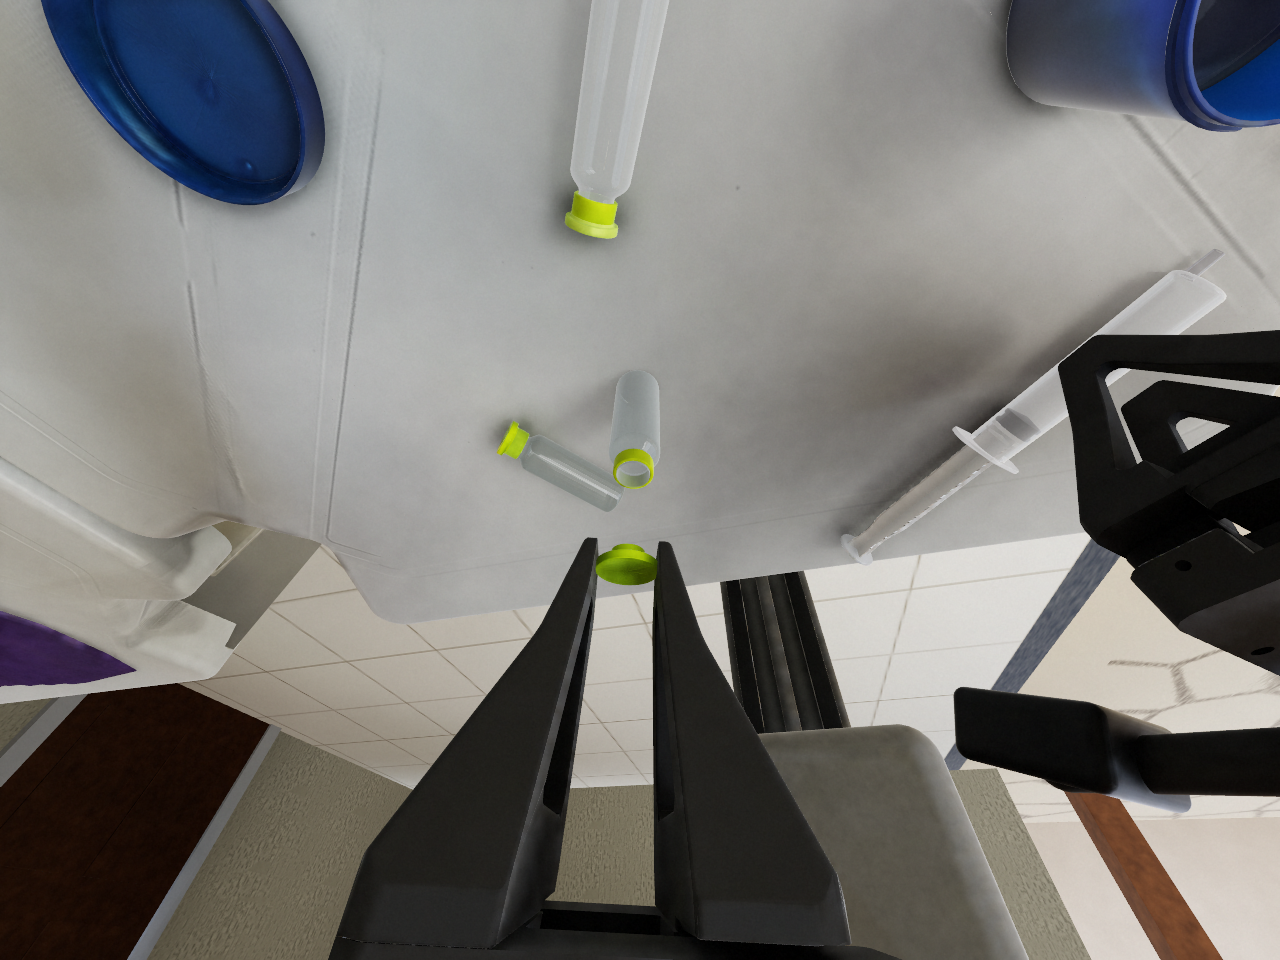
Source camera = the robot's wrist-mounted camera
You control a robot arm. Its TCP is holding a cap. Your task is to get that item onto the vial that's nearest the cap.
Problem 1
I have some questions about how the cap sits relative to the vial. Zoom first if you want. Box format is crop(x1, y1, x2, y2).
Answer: crop(520, 380, 710, 570)
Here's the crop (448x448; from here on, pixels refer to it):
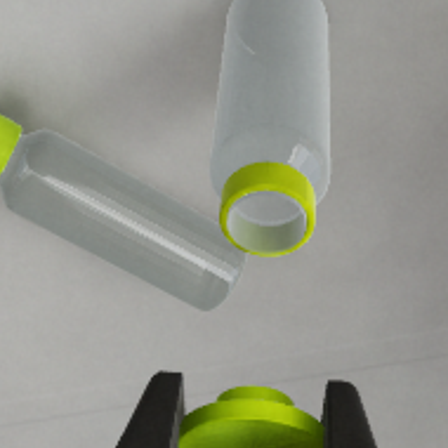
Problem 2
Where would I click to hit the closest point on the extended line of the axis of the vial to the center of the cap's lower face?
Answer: (254, 418)
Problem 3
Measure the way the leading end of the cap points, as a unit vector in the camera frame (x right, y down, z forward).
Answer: [0.04, -0.80, 0.60]
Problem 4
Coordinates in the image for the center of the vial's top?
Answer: (266, 223)
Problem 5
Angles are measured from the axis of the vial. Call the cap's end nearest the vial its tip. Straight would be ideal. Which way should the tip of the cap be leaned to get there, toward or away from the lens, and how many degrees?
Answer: Away from the lens, 11°
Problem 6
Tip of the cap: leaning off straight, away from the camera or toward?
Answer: Toward
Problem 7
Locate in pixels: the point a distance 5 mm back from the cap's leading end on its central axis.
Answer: (253, 442)
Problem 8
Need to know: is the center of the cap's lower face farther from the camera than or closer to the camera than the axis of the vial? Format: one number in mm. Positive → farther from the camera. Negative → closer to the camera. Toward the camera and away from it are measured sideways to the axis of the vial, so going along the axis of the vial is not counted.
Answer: -2.8
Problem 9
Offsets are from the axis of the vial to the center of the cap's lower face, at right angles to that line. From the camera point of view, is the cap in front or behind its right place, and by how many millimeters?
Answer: In front, 2.8 mm
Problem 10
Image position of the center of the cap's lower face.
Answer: (255, 403)
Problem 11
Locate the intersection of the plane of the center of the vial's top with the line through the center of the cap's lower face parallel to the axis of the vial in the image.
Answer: (267, 208)
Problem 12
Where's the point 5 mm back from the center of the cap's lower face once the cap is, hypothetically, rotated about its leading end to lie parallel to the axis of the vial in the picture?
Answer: (253, 437)
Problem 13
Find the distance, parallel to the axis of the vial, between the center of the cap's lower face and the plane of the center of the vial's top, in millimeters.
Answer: 35.9 mm
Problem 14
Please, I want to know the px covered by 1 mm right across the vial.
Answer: 6.8
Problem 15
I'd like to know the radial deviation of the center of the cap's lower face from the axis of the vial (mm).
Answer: 2.8
